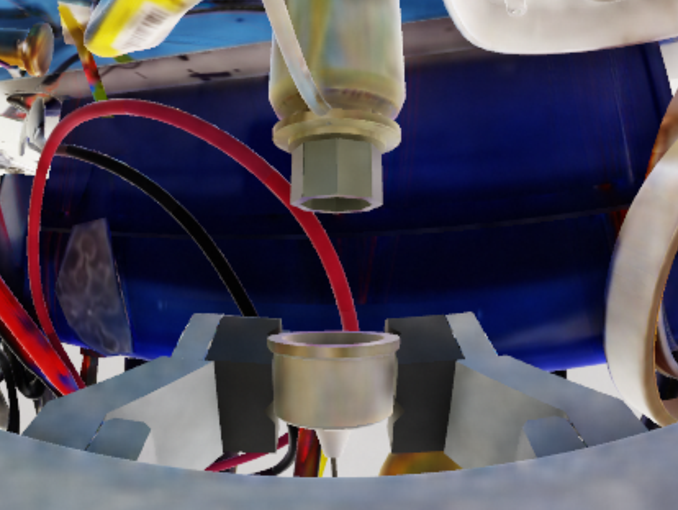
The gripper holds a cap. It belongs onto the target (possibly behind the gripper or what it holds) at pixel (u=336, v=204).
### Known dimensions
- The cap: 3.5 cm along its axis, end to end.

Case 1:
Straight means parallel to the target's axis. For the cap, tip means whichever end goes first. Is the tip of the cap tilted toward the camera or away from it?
toward
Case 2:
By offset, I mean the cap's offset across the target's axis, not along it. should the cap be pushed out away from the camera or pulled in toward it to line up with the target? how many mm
pulled in toward the camera, 3.8 mm
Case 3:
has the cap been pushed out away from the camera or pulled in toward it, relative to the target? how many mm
pushed out away from the camera, 3.8 mm
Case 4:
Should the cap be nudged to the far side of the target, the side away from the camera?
No
